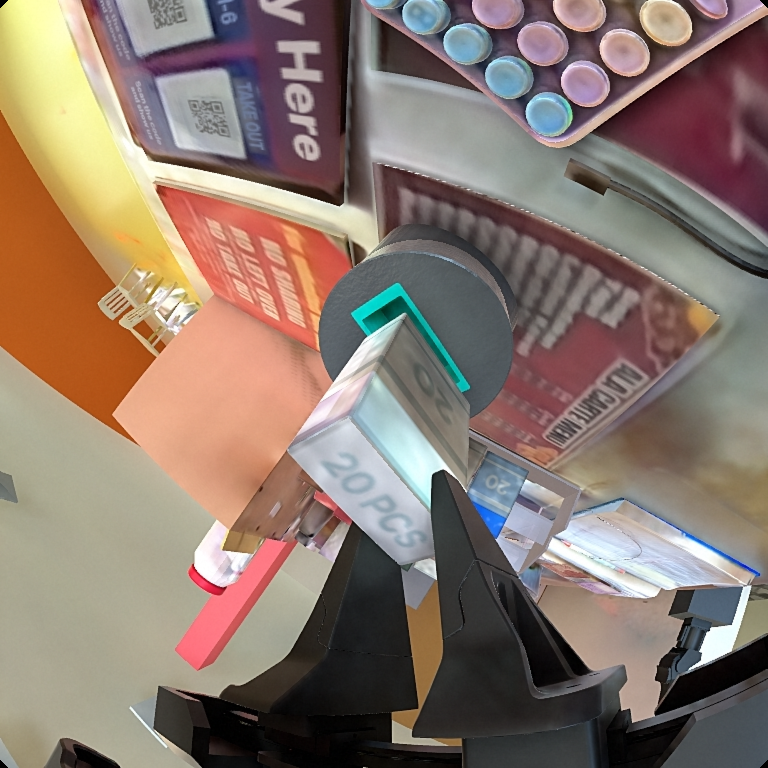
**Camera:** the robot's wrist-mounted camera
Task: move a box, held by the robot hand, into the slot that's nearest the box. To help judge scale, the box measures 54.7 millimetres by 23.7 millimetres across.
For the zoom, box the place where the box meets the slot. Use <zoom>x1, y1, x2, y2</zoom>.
<zoom>200, 210, 570, 580</zoom>
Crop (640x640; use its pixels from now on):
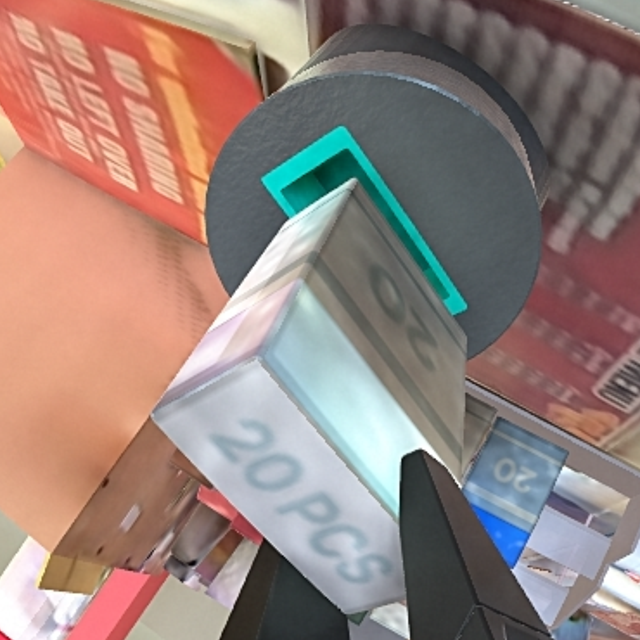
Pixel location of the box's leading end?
(378, 281)
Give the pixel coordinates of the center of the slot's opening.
(366, 244)
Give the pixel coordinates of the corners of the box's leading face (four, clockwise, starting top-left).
(284, 222), (355, 175), (467, 337), (397, 372)
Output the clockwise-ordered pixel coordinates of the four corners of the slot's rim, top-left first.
(279, 190), (347, 146), (451, 296), (383, 329)
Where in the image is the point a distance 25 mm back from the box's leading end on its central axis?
(364, 326)
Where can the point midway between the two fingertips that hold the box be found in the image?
(360, 488)
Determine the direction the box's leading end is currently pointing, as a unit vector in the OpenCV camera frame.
[0.21, -0.46, 0.86]
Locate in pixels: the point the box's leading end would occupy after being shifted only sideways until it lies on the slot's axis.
(352, 282)
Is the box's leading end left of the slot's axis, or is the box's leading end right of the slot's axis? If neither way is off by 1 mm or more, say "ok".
Right
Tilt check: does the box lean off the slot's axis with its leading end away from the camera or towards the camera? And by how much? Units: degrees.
4° away
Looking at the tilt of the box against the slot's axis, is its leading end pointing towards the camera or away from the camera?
Away
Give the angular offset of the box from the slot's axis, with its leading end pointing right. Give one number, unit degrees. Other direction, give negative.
0
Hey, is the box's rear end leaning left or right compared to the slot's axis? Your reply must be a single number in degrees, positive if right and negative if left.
0
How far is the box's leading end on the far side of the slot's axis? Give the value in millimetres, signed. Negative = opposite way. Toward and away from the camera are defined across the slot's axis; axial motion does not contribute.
-3
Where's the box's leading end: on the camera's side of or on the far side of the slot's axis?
Camera's side
